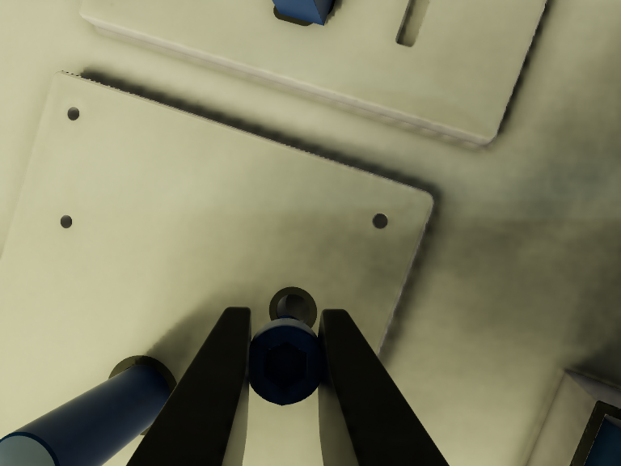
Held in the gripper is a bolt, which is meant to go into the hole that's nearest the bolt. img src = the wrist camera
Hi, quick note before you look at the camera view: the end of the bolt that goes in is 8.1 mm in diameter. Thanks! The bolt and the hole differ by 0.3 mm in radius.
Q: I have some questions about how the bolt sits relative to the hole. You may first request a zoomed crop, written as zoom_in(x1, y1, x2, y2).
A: zoom_in(200, 250, 380, 430)
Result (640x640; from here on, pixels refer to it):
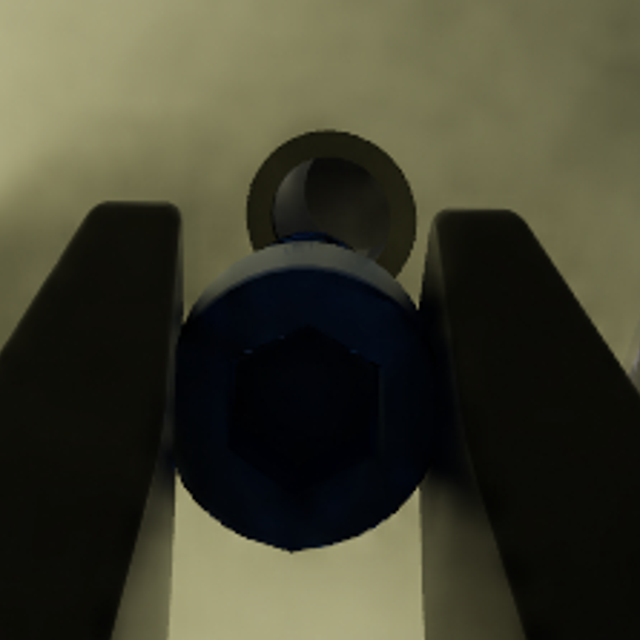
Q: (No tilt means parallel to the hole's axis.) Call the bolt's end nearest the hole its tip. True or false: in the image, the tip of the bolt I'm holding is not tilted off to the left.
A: False
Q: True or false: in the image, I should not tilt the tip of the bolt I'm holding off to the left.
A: True
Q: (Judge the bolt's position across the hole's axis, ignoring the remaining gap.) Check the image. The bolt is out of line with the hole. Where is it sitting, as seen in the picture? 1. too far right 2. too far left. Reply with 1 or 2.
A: 1
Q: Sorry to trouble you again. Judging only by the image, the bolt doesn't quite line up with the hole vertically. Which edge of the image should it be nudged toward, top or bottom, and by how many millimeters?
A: Top, 1.7 mm
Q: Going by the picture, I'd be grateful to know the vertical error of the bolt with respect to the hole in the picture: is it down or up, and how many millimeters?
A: Down, 1.7 mm
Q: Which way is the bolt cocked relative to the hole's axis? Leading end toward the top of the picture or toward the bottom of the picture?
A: Down
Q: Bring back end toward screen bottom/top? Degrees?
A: Toward screen bottom, 4°
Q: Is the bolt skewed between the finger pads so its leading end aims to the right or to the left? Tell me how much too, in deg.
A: 3 deg right
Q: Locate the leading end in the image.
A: (307, 295)
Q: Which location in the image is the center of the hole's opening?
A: (330, 217)
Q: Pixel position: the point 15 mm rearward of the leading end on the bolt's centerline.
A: (305, 346)
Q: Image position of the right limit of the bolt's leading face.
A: (373, 296)
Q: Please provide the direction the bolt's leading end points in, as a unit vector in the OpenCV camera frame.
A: [-0.05, 0.04, 1.00]
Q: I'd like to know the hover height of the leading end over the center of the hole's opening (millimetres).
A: 15.8
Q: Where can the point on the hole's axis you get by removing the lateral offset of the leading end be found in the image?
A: (272, 267)
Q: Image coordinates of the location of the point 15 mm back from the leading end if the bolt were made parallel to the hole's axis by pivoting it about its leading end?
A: (238, 364)
